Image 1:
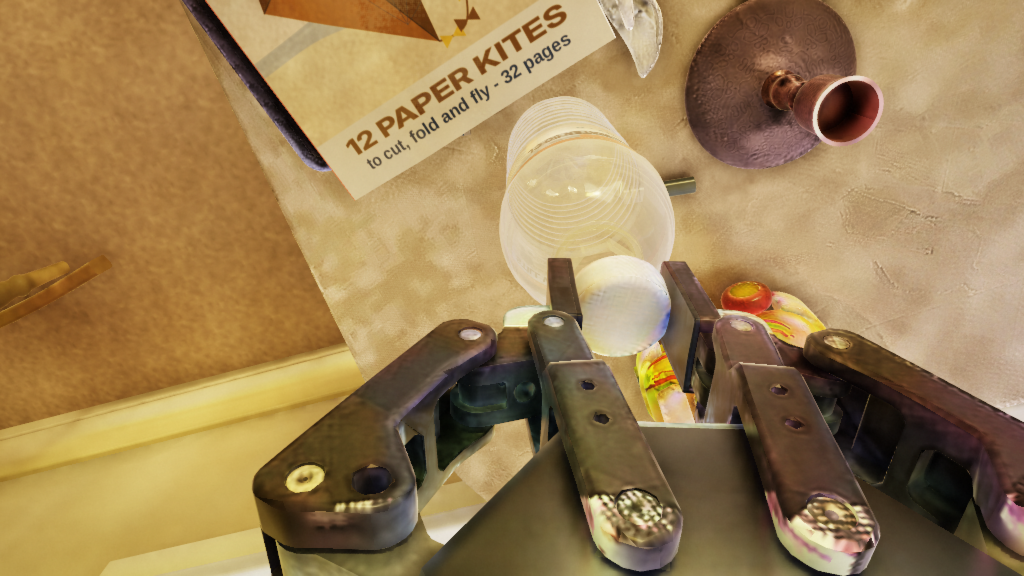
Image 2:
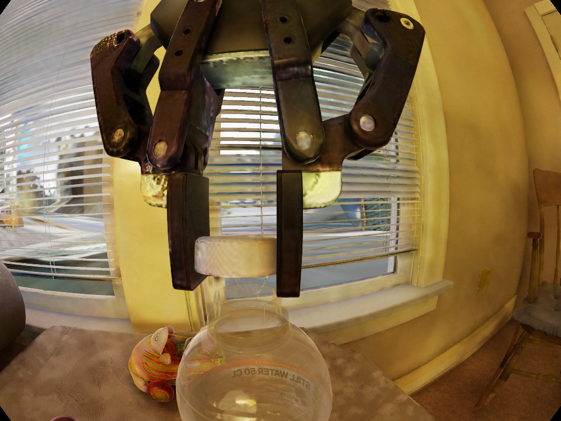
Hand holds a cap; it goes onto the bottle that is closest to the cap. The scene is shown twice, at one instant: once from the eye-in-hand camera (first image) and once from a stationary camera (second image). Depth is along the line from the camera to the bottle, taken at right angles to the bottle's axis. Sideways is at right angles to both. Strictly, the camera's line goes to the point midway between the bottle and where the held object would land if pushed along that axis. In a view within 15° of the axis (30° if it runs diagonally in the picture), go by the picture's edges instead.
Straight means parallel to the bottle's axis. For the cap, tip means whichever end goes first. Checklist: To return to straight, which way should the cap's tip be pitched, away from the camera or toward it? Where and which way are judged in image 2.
The tip should be pitched 8° away from the camera.
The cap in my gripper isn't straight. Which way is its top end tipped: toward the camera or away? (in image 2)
Away from the camera.
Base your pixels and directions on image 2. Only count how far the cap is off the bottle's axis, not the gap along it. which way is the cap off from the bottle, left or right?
left
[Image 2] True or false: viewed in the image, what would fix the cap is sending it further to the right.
True
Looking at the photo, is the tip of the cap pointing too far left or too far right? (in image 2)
It's pointing too far left.
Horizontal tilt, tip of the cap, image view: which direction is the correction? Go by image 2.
Right
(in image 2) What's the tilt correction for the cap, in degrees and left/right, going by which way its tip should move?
2° right
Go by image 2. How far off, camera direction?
1.5 mm too far from the camera.
